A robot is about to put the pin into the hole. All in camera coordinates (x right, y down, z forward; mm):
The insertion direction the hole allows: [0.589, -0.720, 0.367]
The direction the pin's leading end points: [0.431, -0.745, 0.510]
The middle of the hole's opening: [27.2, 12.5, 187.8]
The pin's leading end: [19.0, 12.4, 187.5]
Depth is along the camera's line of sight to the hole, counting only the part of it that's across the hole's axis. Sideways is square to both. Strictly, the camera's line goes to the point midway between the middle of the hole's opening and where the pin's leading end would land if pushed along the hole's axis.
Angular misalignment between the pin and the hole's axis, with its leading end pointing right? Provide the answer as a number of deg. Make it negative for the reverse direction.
-9
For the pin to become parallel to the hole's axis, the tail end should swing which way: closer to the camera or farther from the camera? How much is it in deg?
farther, 8 deg
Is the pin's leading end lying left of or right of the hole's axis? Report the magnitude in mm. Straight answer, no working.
left, 6 mm
